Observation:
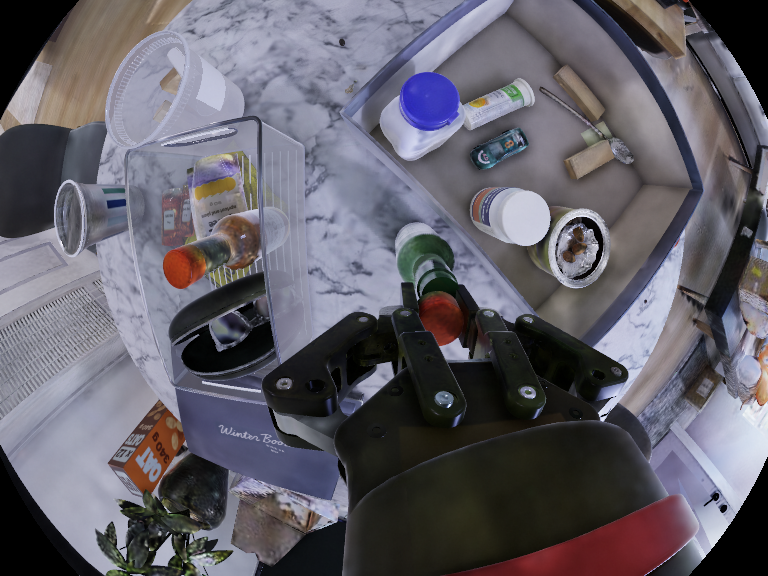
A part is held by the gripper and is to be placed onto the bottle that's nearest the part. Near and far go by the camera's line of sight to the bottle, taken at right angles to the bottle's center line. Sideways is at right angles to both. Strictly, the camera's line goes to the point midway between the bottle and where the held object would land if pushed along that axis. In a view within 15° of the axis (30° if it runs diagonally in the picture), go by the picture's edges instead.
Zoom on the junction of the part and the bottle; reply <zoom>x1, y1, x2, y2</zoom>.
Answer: <zoom>370, 240, 470, 340</zoom>
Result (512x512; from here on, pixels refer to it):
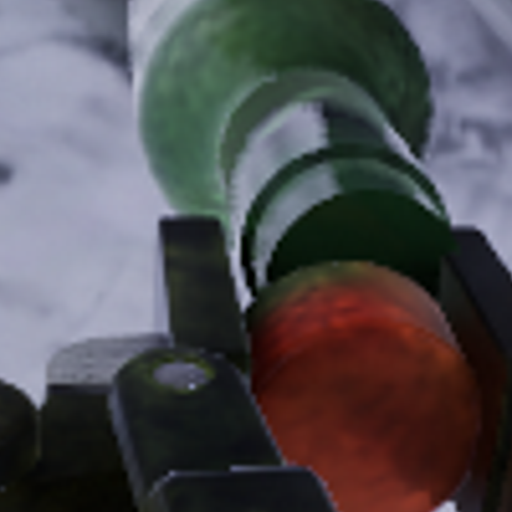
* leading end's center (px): (336, 369)
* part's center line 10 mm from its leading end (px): (352, 416)
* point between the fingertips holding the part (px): (313, 299)
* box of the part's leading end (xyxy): [217, 259, 451, 472]
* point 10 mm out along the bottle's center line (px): (380, 322)
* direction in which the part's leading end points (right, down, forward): [-0.01, -0.40, 0.92]
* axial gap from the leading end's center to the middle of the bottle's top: 5.8 mm
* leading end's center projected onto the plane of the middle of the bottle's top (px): (329, 348)

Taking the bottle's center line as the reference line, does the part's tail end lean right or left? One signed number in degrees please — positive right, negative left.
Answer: 0

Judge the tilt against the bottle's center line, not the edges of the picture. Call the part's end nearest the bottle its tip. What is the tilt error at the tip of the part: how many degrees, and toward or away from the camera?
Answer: 5° toward the camera

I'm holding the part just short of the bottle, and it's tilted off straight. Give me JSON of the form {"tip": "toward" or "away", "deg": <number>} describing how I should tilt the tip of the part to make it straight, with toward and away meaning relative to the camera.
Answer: {"tip": "away", "deg": 5}

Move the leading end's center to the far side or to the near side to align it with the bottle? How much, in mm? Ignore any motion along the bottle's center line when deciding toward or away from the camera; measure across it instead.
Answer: 5.1 mm to the near side
